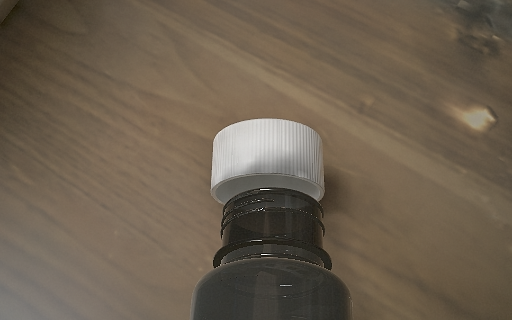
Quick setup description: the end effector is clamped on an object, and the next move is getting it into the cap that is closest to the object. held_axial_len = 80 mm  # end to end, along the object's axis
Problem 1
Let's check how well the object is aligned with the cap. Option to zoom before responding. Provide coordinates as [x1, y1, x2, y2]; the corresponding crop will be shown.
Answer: [130, 70, 380, 320]
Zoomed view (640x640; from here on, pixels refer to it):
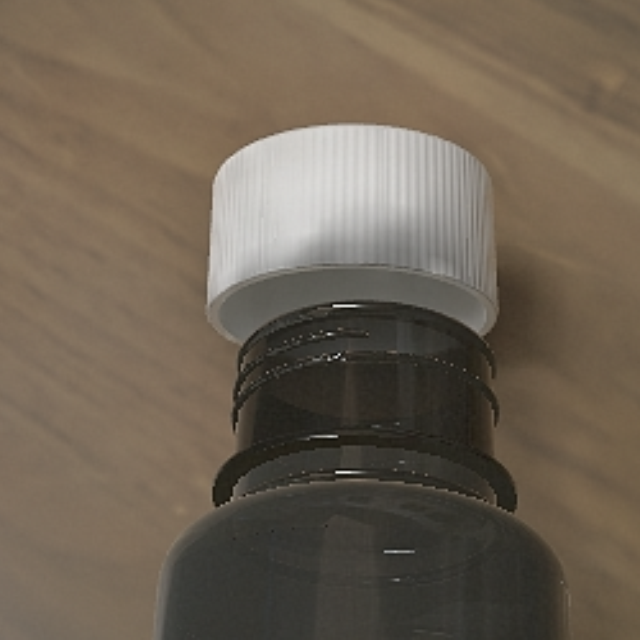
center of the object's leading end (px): [366, 364]
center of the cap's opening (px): [352, 318]
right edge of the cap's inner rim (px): [487, 318]
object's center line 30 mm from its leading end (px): [362, 594]
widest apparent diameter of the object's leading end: 259 px
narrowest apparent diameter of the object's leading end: 128 px
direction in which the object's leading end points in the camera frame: [0.03, -0.82, 0.57]
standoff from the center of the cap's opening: 6 mm
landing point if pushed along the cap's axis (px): [366, 322]
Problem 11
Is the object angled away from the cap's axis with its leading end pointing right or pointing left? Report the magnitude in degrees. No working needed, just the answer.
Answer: right, 1 deg
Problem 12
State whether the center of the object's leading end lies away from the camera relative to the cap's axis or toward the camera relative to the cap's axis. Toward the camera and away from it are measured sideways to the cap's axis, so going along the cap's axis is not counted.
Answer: away
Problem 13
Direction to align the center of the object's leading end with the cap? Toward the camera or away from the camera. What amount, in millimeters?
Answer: toward, 2 mm
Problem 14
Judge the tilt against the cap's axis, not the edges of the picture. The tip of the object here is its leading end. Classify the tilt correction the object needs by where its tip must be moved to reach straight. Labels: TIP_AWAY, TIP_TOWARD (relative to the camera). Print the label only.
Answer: TIP_TOWARD
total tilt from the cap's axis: 10 deg
